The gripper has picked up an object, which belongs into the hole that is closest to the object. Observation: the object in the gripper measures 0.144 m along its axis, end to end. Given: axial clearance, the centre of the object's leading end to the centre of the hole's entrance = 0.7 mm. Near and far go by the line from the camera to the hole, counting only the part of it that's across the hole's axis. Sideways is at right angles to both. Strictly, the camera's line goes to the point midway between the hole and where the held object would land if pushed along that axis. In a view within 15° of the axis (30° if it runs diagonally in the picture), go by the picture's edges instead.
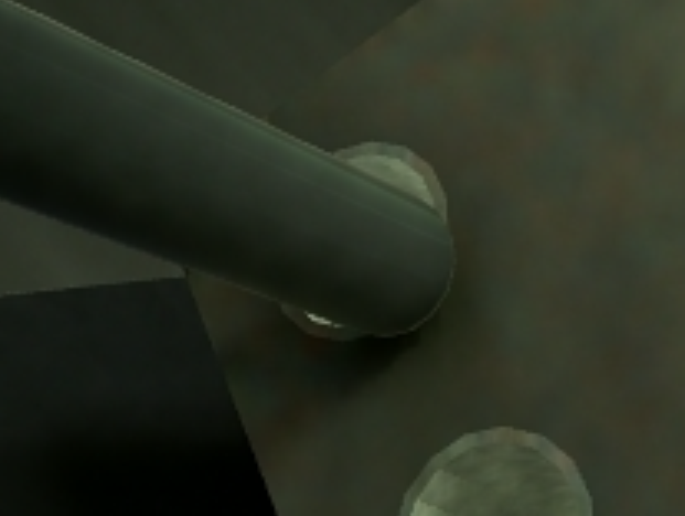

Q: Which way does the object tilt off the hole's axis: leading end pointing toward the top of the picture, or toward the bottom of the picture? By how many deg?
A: 5 degrees up

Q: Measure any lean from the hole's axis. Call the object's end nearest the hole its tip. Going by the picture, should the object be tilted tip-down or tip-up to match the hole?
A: tip-down

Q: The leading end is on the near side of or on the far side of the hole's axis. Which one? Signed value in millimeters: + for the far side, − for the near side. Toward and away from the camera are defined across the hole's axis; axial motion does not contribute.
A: -7

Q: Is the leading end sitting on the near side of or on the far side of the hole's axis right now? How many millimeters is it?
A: 7 mm to the near side

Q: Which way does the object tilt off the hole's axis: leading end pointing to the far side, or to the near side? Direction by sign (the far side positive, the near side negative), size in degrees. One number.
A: -3

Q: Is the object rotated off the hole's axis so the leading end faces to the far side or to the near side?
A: Near side

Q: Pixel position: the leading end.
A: [407, 272]

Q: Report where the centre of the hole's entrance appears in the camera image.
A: [357, 239]

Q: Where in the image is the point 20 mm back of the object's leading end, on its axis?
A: [220, 192]

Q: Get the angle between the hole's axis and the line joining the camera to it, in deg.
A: 40

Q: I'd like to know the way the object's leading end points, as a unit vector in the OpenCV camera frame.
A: [0.47, 0.27, 0.84]

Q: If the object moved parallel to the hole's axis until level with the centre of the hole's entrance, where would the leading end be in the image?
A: [412, 275]

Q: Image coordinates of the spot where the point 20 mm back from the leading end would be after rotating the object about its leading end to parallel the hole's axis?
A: [243, 177]
